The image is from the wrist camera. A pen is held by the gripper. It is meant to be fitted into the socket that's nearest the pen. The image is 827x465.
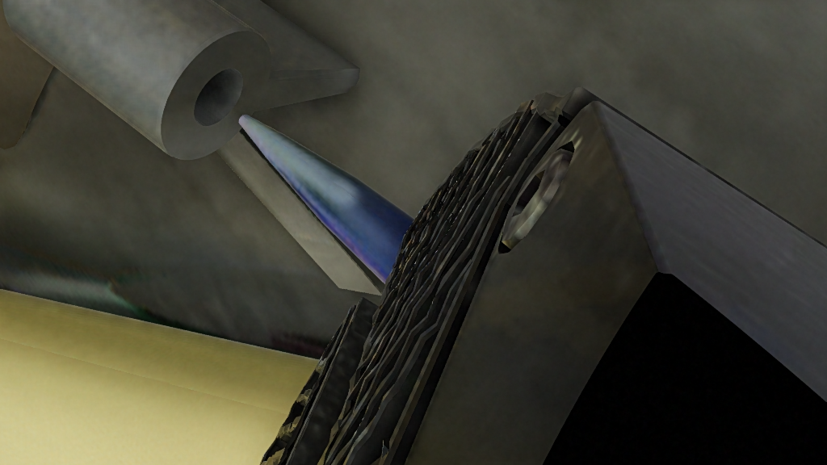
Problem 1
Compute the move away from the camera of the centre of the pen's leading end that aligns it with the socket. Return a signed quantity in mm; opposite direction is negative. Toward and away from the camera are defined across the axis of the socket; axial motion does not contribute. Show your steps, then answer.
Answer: Leading end at (241, 118), socket at (219, 97)
Gap along the axis ≈ 6.3 mm
Pushed straight in, it lands at (206, 91)
Its miss has a component of 14.1 px toward the camera
Scale that way ≈ 4.2 px/mm
Offset = 14.1 / 4.2 = 3.4 mm
So: +3.4
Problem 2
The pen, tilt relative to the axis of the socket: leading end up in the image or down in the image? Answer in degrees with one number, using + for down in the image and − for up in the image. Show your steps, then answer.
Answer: Leading end at (241, 118)
20 mm back along its center line: (357, 215)
If it were straight, that would be at (362, 207)
The difference has a component of 9.9 px down in the image
At about 8.25 px/mm, that's 9.9 / 8.25 = 1.2 mm
Its rear end leans asin(1.2 / 20) = 3° that way, so its leading end points up in the image
So: -3
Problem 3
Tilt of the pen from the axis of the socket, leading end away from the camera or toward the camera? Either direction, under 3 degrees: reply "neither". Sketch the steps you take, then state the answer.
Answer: If it were straight, the pen would be seen about 61° from end-on
It's seen about 62° from end-on
Its rear end leans 62 - 61 = 1° away from the camera, so its leading end points toward the camera
So: neither
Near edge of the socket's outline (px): (204, 86)
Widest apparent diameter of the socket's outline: 66 px
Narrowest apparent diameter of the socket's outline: 36 px
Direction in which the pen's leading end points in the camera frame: [-0.75, -0.62, 0.22]
